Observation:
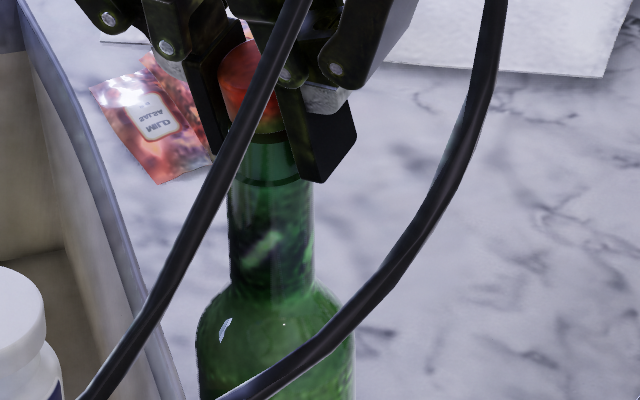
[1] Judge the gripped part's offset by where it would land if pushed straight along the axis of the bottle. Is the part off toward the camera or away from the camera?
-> away from the camera
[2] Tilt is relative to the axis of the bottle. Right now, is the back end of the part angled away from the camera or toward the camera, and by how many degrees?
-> Toward the camera, 4 degrees
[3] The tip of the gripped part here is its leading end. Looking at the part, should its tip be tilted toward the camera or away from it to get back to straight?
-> toward
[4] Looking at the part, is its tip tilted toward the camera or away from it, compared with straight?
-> away
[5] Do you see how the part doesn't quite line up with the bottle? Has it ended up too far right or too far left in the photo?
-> It's ended up too far right.
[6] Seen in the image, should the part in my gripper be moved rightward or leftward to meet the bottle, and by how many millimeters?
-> Leftward, 1.7 mm
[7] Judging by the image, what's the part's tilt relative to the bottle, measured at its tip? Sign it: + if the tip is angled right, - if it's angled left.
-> 11°
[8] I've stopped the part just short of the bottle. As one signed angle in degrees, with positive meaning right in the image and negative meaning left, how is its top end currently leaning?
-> -11°
